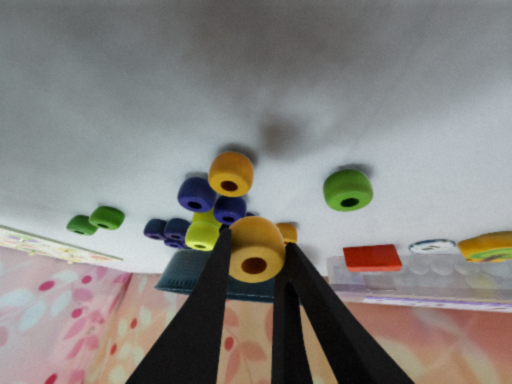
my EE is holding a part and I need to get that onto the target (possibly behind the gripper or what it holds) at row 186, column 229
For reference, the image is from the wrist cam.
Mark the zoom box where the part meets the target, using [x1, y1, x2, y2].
[170, 110, 340, 280]
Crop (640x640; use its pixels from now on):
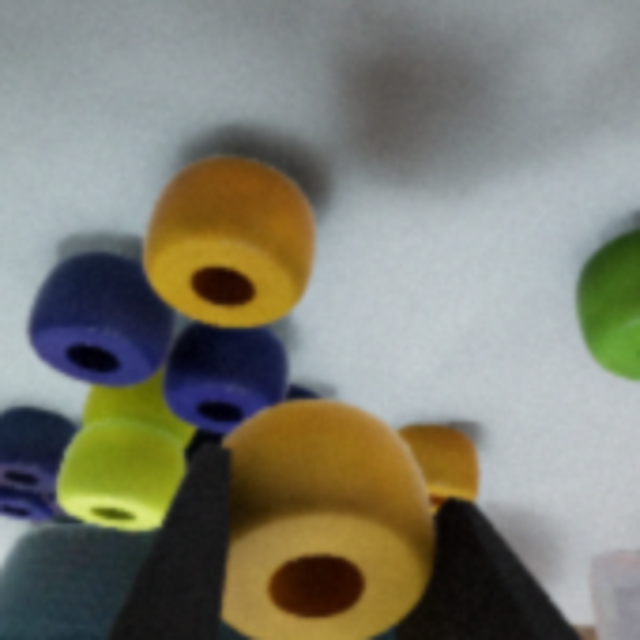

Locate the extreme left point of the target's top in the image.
(144, 275)

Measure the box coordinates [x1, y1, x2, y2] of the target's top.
[144, 235, 299, 330]

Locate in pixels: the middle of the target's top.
(222, 287)

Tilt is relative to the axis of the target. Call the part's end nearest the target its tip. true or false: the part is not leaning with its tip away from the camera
false

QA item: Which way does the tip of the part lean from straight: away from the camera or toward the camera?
The tip leans 26° away from the camera.

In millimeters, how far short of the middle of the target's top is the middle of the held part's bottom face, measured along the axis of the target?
28.7 mm

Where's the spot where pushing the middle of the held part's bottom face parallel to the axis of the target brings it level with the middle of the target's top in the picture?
(328, 299)

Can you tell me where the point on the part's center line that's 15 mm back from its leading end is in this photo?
(315, 561)

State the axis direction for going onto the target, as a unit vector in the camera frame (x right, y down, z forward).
[0.08, -0.81, 0.58]

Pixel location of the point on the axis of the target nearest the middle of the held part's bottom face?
(185, 454)

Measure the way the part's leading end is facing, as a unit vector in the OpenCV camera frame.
[-0.05, -0.49, 0.87]

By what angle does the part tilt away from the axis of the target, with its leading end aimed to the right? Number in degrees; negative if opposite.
-3

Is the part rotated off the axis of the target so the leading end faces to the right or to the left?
left

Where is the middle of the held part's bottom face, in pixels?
(312, 468)

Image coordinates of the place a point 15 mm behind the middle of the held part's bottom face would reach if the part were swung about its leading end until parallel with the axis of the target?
(300, 585)

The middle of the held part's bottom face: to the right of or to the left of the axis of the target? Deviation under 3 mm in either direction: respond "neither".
right

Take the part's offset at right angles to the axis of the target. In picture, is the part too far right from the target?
Yes
